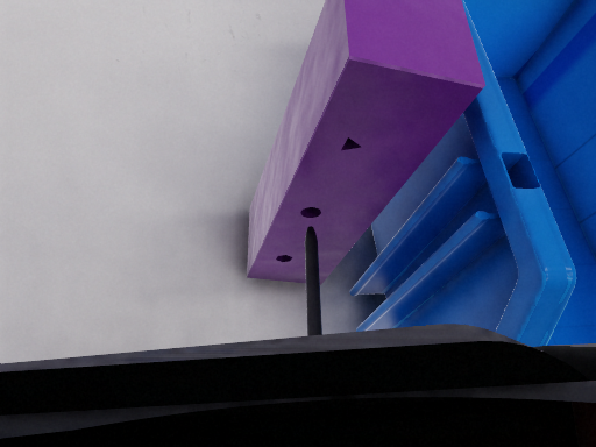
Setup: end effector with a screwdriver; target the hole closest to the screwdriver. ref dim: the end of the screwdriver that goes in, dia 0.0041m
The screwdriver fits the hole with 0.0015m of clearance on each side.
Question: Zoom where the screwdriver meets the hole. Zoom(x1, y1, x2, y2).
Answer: zoom(250, 130, 400, 280)
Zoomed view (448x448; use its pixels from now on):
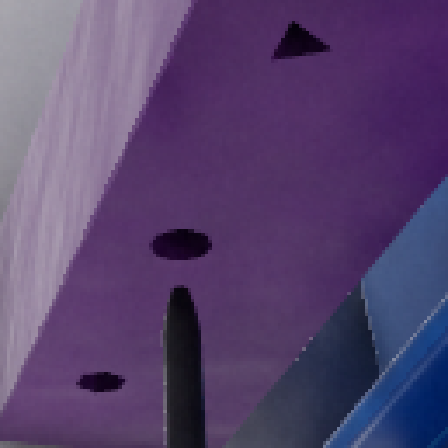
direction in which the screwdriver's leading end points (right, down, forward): [-0.02, -0.79, 0.62]
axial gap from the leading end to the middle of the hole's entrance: 0.0094 m
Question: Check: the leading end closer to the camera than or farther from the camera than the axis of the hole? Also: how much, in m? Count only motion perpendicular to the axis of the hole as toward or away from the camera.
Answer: closer, 0.0067 m
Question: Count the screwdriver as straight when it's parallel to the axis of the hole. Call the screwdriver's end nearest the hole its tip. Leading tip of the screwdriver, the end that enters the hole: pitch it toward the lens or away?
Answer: Toward the lens
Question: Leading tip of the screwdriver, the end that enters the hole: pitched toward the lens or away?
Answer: Away
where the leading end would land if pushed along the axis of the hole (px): [177, 214]
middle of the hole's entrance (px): [181, 245]
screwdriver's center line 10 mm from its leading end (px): [183, 364]
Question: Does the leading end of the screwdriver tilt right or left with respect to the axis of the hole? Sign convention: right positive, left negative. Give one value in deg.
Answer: -0.4
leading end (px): [180, 288]
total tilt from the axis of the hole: 8.3°
